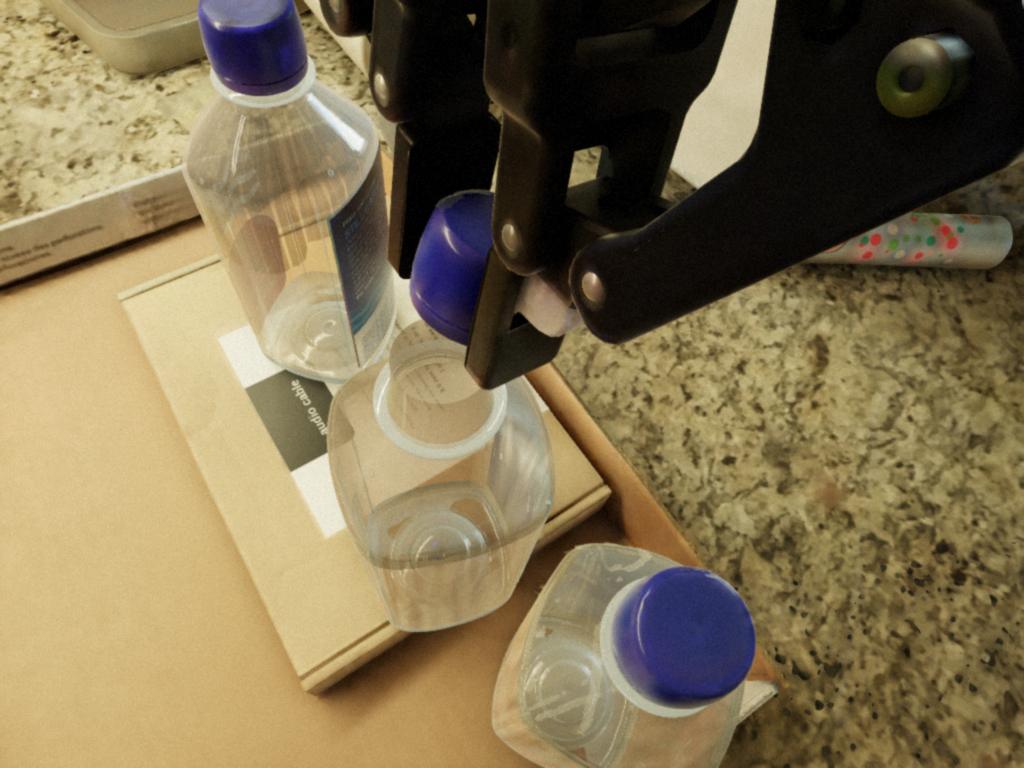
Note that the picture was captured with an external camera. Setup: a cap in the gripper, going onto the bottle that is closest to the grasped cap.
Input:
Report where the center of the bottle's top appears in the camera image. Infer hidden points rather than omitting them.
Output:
(441, 358)
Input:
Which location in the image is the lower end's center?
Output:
(472, 304)
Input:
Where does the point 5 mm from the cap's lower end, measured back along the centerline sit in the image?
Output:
(478, 288)
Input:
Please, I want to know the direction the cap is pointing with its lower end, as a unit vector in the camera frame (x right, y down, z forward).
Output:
[-0.33, 0.65, 0.68]
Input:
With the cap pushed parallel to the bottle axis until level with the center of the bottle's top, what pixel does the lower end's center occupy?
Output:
(471, 317)
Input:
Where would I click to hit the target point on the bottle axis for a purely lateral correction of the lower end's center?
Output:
(441, 346)
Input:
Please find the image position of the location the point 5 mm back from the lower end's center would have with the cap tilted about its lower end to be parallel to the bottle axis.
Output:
(473, 291)
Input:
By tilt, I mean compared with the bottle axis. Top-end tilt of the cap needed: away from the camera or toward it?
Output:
The top end needs tilting 14° toward the camera.
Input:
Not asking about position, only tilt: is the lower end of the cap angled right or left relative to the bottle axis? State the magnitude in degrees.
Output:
left, 14°
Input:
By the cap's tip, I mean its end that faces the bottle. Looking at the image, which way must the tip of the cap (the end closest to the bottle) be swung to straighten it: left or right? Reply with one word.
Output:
right
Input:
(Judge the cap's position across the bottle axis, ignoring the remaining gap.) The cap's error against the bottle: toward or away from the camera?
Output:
Away
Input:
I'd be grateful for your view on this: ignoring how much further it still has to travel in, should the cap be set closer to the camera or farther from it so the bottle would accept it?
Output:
closer
